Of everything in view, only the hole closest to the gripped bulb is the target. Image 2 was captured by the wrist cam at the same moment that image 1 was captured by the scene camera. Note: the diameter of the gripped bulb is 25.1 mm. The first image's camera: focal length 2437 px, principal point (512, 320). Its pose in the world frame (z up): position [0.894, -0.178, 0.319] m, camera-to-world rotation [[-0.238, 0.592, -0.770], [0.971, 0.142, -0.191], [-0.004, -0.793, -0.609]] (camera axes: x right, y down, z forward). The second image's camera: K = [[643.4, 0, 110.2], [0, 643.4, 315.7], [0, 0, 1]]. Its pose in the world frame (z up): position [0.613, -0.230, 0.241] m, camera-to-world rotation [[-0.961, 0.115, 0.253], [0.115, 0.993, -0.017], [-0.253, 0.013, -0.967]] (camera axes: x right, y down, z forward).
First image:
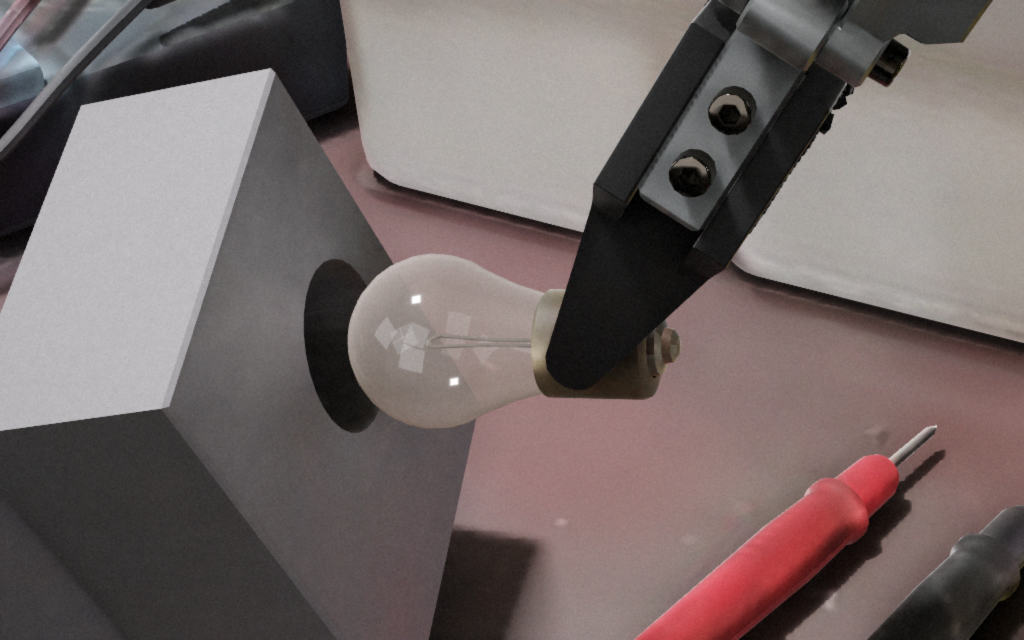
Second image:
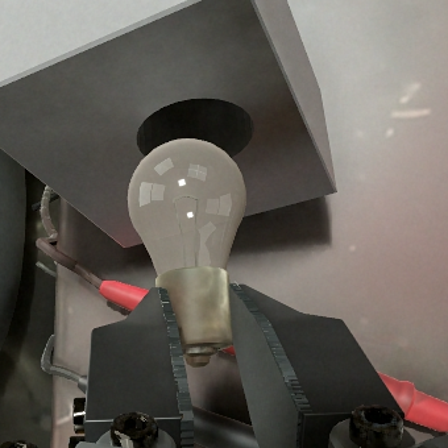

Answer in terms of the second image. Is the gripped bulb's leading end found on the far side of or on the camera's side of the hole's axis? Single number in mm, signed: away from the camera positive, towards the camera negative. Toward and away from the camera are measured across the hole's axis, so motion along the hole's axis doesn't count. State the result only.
-2.2
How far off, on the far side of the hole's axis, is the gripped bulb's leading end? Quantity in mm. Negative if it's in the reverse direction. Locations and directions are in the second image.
-2.2
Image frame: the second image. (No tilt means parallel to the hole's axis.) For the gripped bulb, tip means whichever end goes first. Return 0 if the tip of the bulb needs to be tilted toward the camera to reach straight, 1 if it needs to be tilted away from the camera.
1
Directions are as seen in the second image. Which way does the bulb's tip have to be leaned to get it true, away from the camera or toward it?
Away
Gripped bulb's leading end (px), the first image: (353, 339)
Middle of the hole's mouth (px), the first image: (345, 345)
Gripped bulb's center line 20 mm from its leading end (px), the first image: (484, 342)
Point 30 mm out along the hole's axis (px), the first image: (532, 318)
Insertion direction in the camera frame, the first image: [-0.91, 0.13, 0.38]
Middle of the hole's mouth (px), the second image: (194, 136)
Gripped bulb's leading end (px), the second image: (182, 144)
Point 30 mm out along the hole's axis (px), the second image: (204, 259)
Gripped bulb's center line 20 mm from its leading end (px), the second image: (188, 232)
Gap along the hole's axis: 3.1 mm
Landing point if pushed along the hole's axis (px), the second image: (181, 132)
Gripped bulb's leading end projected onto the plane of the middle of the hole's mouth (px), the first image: (334, 342)
